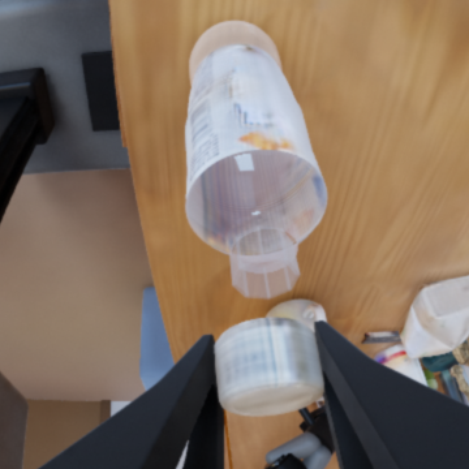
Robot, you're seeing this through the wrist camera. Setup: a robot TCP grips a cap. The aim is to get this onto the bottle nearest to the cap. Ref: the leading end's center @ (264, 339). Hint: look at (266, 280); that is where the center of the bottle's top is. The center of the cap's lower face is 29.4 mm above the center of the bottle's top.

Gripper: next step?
Shift the cap 3.6 mm to the right and 11.2 mm away from the viewer. Then slide it straight on.

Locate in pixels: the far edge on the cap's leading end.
(267, 358)

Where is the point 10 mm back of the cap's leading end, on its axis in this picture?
(268, 370)

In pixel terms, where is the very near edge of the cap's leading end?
(259, 316)

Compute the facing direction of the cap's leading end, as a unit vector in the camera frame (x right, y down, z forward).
[-0.14, -0.75, 0.64]

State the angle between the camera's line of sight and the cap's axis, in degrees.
62.8

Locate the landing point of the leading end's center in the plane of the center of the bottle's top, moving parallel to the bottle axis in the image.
(252, 261)

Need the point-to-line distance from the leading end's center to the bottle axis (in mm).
11.8
